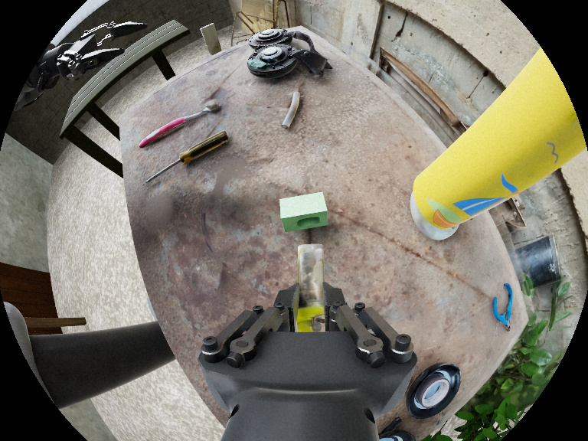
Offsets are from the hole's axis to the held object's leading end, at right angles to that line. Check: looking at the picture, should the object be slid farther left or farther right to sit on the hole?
Farther right
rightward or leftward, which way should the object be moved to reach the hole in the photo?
rightward
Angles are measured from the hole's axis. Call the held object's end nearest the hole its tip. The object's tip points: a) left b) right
b
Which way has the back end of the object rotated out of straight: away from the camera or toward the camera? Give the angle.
Away from the camera, 3.3°
